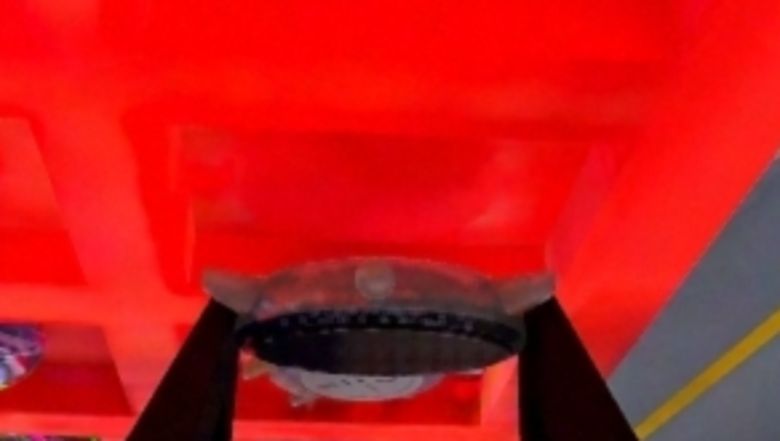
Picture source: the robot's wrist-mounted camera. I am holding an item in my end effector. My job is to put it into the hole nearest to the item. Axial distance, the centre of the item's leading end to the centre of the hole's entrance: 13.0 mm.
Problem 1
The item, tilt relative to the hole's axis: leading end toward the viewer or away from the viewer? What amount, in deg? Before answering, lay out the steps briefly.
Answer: Leading end at (380, 281)
10 mm back along its center line: (379, 347)
If it were straight, that would be at (379, 344)
The difference has a component of 4.5 px away from the viewer
At about 2.53 px/mm, that's 4.5 / 2.53 = 1.8 mm
Its back end leans asin(1.8 / 10) = 10° that way, so its leading end points toward the viewer
So: Toward, 10°

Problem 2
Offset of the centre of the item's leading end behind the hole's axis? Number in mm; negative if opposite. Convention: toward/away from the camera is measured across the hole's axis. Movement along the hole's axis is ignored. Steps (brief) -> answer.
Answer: Leading end at (380, 281), hole at (382, 224)
Gap along the axis ≈ 13.0 mm
Pushed straight in, it lands at (380, 206)
Its miss has a component of 18.4 px toward the viewer
Scale that way ≈ 2.96 px/mm
Offset = 18.4 / 2.96 = 6.2 mm
So: -6.2

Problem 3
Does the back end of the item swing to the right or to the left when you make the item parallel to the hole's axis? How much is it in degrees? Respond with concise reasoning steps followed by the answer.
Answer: Leading end at (380, 281)
10 mm back along its center line: (379, 347)
If it were straight, that would be at (379, 344)
The difference has a component of 0.6 px to the left
At about 6.79 px/mm, that's 0.6 / 6.79 = 0.1 mm
Its back end leans asin(0.1 / 10) = 1° that way, so its leading end points to the right
So: Right, 1°

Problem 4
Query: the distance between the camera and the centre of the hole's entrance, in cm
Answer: 16.8 cm

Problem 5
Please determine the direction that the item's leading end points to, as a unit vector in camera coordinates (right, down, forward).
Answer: [0.02, -0.92, 0.40]

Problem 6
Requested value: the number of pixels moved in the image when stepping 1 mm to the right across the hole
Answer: 6.1

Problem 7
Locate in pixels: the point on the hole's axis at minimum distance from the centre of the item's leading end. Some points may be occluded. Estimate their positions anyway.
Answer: (382, 298)
